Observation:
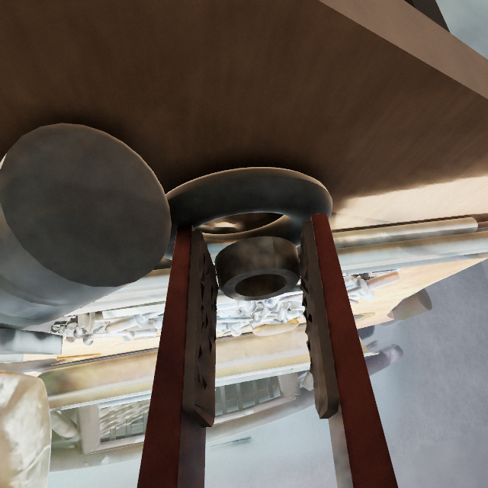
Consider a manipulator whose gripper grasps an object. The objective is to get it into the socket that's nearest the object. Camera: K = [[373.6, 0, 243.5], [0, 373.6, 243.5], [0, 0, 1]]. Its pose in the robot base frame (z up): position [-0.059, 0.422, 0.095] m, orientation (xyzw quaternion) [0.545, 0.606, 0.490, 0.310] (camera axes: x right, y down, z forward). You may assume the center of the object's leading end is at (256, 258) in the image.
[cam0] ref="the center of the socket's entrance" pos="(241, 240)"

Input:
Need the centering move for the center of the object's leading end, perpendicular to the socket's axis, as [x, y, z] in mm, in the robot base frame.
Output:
[-1.3, -3.5, 0.0]
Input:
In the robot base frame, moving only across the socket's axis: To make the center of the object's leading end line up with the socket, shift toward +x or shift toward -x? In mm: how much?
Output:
-x, 1.3 mm
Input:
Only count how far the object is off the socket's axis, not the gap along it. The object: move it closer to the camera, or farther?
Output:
Closer
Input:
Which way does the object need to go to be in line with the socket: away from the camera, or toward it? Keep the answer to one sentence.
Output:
It needs to go toward the camera.
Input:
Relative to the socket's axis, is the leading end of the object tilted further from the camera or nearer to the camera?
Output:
Further
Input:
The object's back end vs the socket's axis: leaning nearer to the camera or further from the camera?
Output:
Nearer
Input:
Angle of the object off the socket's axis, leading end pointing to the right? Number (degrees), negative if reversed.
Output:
1
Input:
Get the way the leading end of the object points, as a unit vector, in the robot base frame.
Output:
[0.18, 0.06, -0.98]
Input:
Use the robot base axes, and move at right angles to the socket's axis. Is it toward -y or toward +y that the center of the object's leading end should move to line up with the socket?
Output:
-y
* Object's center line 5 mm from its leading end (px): (258, 274)
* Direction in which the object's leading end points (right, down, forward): [-0.13, -0.86, 0.50]
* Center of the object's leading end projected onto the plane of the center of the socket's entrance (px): (252, 241)
